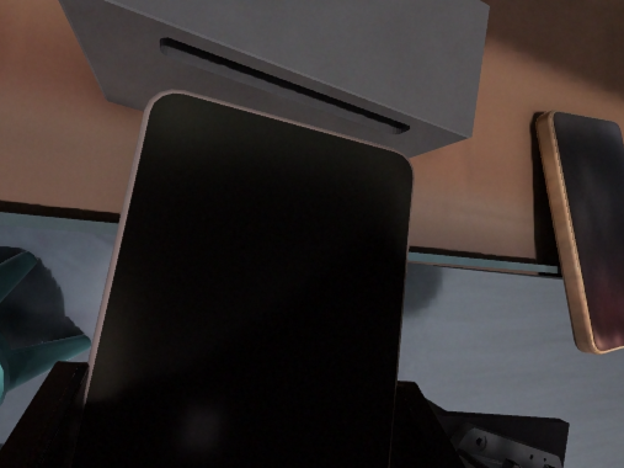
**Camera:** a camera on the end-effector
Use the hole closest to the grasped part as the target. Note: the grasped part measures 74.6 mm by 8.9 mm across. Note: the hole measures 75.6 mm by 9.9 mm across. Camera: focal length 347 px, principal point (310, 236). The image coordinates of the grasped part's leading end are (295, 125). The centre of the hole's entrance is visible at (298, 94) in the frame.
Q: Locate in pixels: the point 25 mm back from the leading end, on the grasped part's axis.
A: (283, 212)

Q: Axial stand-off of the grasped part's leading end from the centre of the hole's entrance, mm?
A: 10.9 mm

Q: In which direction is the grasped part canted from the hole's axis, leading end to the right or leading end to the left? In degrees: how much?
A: Left, 1 deg

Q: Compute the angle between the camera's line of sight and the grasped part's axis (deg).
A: 64 deg

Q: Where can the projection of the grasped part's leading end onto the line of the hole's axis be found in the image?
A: (292, 130)

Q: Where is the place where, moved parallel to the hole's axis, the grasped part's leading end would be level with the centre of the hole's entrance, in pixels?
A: (302, 88)

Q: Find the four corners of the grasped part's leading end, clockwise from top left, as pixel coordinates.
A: (165, 81), (409, 149), (394, 158), (168, 98)

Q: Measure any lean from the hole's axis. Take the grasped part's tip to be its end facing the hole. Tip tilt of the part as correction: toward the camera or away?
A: As correction, the tip should be tilted 5° toward the camera.

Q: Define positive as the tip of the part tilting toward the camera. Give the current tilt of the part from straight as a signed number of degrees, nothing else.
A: -5

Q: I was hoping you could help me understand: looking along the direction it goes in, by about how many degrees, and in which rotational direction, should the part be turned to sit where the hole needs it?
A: 5° clockwise

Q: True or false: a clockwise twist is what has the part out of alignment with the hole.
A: False

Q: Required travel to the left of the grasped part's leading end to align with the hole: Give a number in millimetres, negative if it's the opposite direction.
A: +0.7

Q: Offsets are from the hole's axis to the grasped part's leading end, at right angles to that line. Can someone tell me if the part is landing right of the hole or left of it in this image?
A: It's landing right of it.

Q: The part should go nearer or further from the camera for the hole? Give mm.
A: Further, 4.1 mm.

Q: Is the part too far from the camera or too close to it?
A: Too close to the camera, by 4.1 mm.

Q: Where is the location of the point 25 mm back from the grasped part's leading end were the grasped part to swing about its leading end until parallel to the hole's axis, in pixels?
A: (280, 213)

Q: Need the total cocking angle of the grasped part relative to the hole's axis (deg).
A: 6 deg
